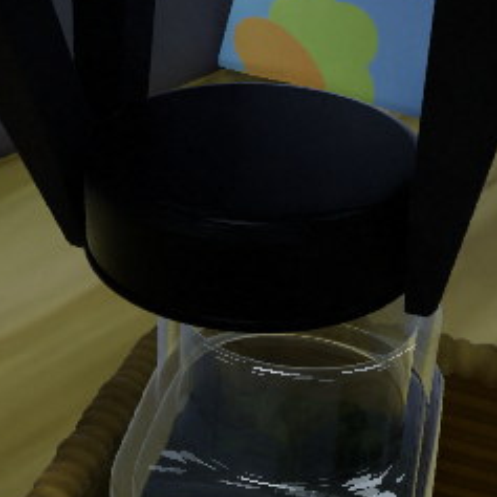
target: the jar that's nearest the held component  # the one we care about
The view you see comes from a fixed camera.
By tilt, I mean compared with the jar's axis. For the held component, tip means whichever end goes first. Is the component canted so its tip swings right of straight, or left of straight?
Right

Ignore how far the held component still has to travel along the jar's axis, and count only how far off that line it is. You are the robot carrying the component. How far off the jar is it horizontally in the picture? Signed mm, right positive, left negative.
-6.6 mm

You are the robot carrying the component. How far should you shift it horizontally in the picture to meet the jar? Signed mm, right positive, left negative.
+6.6 mm

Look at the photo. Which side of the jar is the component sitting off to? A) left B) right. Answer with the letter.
A
